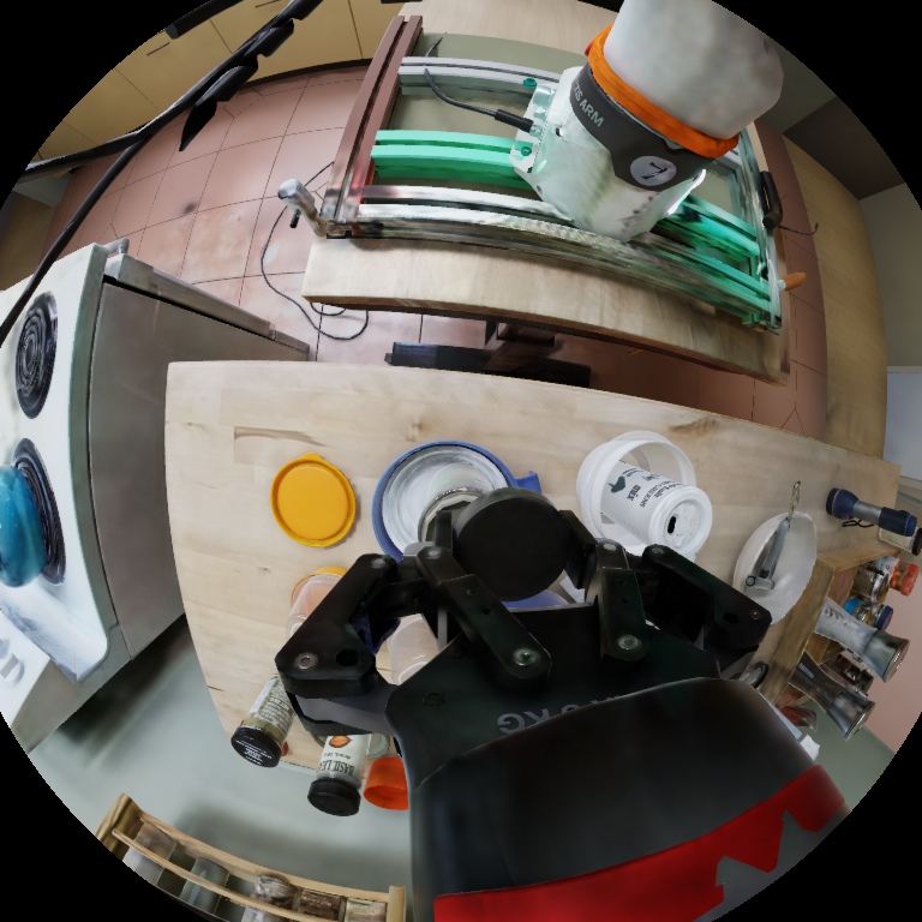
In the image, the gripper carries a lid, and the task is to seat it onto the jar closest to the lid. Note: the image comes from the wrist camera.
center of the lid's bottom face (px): (509, 540)
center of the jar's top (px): (466, 540)
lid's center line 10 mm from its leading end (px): (513, 550)
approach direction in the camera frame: [-0.04, -0.15, 0.99]
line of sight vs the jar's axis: 21°
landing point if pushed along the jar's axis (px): (502, 526)
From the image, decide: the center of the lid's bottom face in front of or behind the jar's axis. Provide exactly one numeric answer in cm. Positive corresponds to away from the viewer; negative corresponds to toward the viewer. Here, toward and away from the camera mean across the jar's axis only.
-0.20
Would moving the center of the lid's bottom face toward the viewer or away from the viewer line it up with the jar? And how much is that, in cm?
away, 0.20 cm
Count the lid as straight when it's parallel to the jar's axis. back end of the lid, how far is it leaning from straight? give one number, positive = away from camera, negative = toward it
+5°
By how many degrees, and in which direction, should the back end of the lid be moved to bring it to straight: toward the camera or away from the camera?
5°, toward the camera
